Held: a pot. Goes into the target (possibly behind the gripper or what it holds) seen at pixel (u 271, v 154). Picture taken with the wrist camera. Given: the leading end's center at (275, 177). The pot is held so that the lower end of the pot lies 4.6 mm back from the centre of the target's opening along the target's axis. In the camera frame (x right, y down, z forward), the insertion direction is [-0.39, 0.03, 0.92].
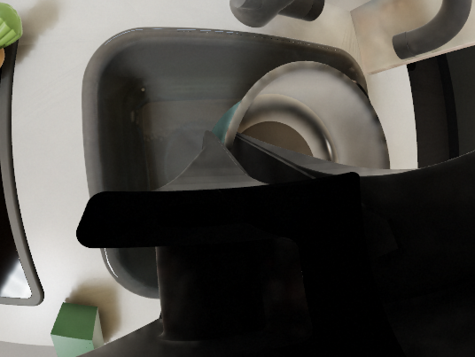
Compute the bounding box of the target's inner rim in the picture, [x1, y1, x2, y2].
[94, 36, 371, 300]
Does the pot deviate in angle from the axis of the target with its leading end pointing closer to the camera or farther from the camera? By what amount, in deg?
closer, 3 degrees
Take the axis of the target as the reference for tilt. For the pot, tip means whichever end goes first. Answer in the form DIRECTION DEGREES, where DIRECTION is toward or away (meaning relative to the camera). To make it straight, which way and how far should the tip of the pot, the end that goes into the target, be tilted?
away 3
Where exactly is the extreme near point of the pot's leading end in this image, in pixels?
(207, 172)
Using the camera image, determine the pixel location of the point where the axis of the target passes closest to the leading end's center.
(275, 154)
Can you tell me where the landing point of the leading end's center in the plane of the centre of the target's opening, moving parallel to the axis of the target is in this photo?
(271, 177)
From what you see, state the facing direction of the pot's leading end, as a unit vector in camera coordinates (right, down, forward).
[-0.44, 0.10, 0.89]
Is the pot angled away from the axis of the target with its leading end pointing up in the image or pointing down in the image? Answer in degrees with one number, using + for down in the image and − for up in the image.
4
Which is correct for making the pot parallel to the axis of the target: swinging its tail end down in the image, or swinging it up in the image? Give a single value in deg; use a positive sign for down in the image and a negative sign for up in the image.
4
